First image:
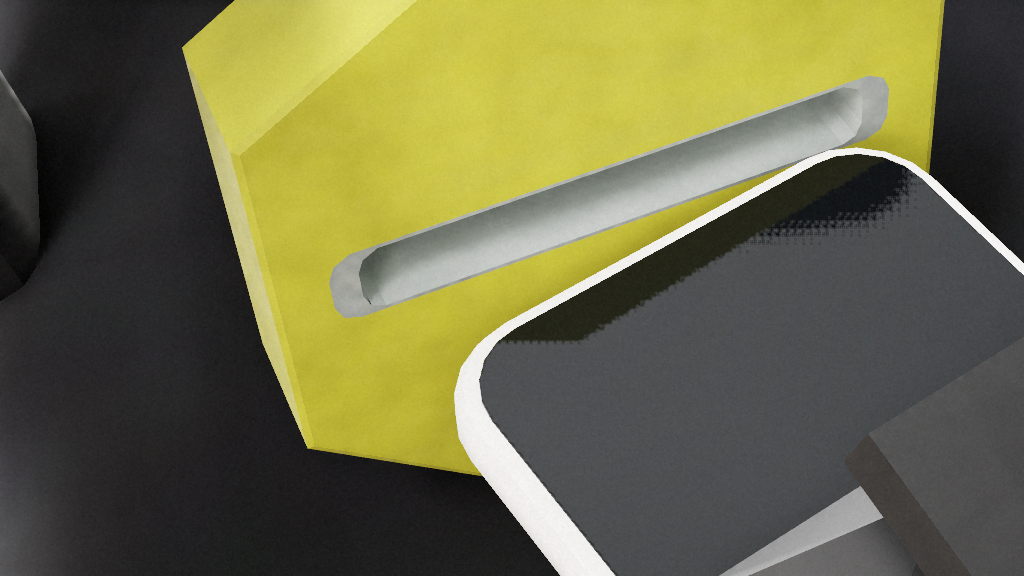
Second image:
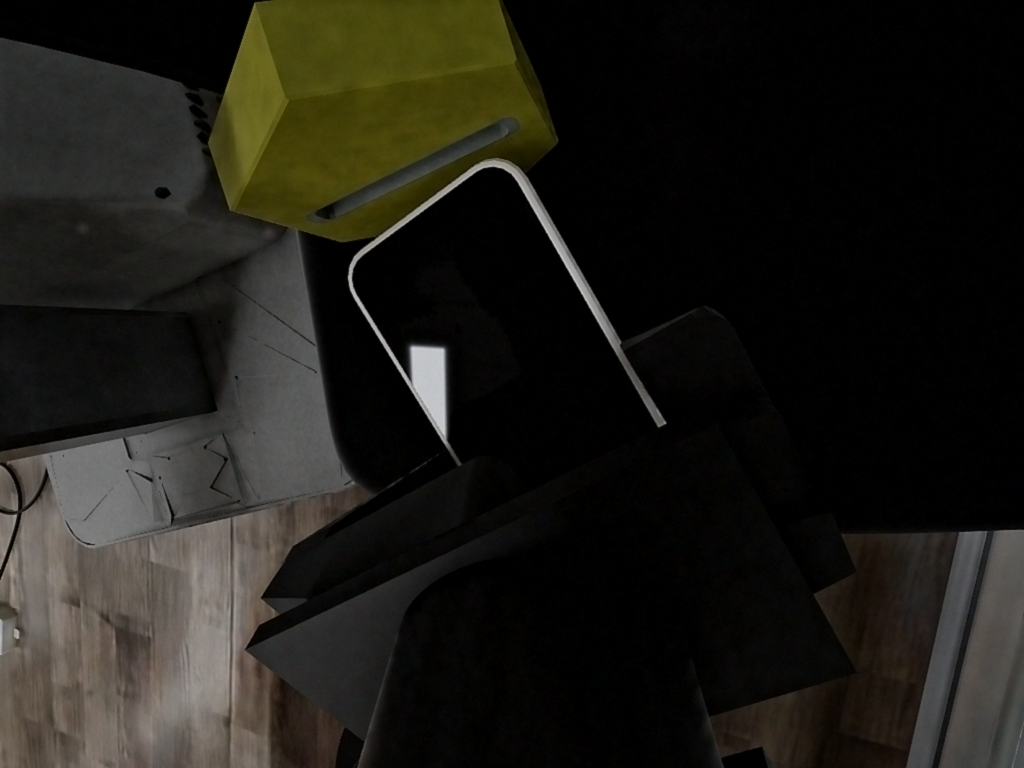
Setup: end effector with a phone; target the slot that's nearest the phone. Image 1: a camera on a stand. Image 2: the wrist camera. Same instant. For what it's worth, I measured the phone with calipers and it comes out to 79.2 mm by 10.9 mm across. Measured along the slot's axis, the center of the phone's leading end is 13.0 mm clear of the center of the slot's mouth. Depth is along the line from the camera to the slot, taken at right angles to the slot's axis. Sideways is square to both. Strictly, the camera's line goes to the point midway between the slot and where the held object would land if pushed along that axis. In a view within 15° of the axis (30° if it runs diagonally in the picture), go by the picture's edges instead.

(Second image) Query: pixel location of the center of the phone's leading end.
[418, 209]

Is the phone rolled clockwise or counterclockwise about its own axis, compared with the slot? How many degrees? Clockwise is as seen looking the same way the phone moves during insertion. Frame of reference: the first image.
1° clockwise

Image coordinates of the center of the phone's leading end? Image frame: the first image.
[655, 253]

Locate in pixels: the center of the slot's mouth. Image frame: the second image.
[407, 175]

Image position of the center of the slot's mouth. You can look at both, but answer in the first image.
[618, 194]

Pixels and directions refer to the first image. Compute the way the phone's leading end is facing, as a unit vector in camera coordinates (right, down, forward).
[-0.56, -0.66, 0.51]

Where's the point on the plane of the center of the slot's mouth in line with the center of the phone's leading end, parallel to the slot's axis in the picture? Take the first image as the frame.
[617, 196]

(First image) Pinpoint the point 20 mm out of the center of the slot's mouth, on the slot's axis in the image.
[677, 283]

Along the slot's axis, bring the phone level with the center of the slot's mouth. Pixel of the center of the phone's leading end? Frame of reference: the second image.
[407, 175]

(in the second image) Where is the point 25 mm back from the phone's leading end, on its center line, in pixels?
[453, 269]

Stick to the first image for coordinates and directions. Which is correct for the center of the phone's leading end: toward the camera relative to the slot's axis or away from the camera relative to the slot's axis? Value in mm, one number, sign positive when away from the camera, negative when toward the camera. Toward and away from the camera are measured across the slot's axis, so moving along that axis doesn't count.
0

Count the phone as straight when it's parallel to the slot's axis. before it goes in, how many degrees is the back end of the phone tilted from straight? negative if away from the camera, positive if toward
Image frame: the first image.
-11°

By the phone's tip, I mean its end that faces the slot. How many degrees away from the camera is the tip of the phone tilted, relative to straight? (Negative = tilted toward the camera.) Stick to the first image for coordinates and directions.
-11°
